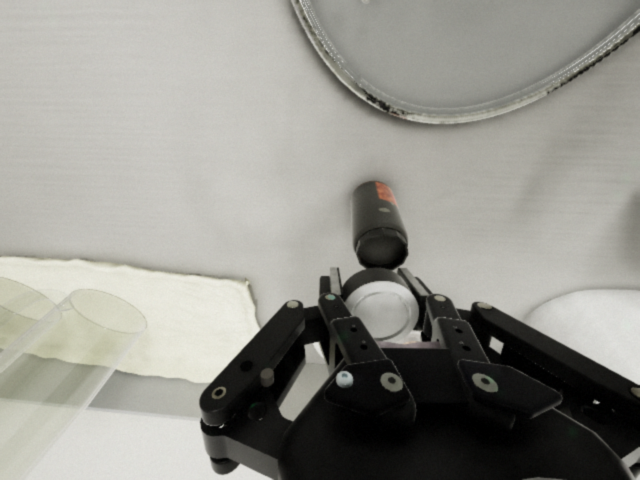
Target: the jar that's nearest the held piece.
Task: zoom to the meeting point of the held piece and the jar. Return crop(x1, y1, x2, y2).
crop(290, 170, 460, 340)
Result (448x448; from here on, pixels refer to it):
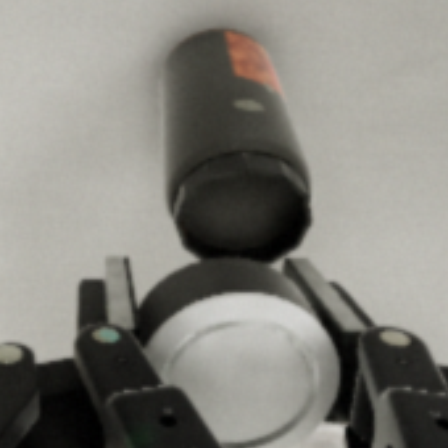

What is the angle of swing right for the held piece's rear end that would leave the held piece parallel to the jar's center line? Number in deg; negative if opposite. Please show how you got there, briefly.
Leading end at [220, 338]
10 mm back along its center line: [230, 365]
If it were straight, that would be at [224, 375]
The difference has a component of 7.3 px right
At about 4.79 px/mm, that's 7.3 / 4.79 = 1.5 mm
Its rear end leans asin(1.5 / 10) = 9° that way, so its leading end points left
Final answer: -9

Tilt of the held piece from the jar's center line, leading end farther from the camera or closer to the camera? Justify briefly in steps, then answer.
Leading end at [220, 338]
10 mm back along its center line: [230, 365]
If it were straight, that would be at [224, 375]
The difference has a component of 7.7 px closer to the camera
At about 2.93 px/mm, that's 7.7 / 2.93 = 2.6 mm
Its rear end leans asin(2.6 / 10) = 15° that way, so its leading end points farther from the camera
Final answer: Farther

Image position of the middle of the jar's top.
[242, 222]

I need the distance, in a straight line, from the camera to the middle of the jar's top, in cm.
17.1 cm

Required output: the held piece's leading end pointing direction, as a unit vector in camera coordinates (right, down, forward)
[0.00, -0.35, 0.94]

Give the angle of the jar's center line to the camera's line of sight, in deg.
41 degrees

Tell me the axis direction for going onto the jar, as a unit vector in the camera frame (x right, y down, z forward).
[0.08, -0.60, 0.79]

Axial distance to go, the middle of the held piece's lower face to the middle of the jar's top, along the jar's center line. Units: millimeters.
35.0 mm

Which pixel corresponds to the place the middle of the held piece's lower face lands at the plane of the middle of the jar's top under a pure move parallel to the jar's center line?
[207, 235]

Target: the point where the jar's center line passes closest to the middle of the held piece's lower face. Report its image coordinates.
[262, 325]
